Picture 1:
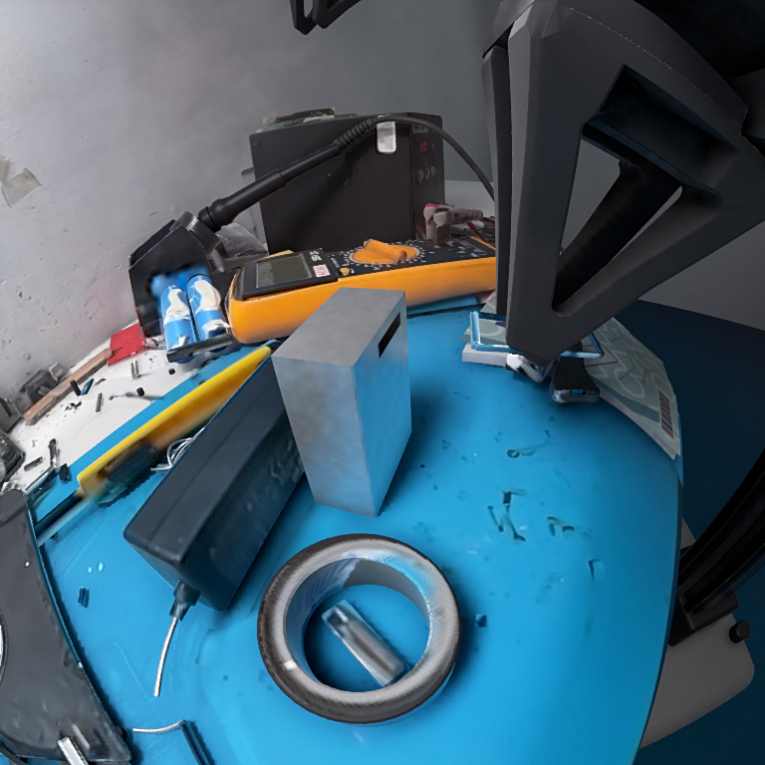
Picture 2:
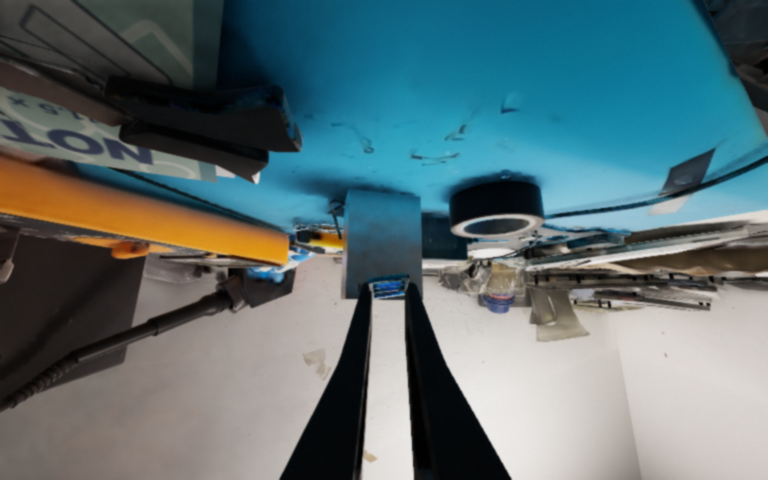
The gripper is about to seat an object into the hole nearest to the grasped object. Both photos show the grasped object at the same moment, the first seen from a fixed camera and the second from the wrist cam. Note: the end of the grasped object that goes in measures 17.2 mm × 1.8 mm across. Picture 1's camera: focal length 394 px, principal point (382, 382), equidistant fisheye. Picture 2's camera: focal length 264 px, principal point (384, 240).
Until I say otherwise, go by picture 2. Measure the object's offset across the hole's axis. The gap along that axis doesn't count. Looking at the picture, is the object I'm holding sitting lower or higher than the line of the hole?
lower
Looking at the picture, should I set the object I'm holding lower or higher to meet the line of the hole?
higher
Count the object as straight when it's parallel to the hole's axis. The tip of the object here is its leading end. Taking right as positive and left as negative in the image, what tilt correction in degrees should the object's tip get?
-10.3°
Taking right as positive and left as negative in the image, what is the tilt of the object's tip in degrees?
10.3°
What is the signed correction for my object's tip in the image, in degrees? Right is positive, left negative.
-10.3°
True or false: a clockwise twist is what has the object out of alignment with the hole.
False
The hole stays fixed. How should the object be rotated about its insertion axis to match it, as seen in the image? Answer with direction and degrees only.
clockwise 6.9 degrees
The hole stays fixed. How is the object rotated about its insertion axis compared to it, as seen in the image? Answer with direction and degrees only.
counterclockwise 6.9 degrees
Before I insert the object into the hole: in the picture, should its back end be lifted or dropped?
Dropped
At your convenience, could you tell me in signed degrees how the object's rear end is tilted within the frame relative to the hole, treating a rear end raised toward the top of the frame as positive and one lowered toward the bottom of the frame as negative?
+7.8°
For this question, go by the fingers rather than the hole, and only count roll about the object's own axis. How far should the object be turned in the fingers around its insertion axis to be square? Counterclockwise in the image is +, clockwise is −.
-7.9°
